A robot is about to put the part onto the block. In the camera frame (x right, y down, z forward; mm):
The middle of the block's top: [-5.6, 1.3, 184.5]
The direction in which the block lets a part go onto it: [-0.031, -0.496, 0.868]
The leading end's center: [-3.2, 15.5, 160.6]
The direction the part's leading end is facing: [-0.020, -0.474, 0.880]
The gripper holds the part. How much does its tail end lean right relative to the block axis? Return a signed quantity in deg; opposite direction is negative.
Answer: -1
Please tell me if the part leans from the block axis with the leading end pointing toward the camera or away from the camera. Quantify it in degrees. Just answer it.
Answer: Away, 1°
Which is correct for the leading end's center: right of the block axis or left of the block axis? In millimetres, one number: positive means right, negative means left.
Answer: 2
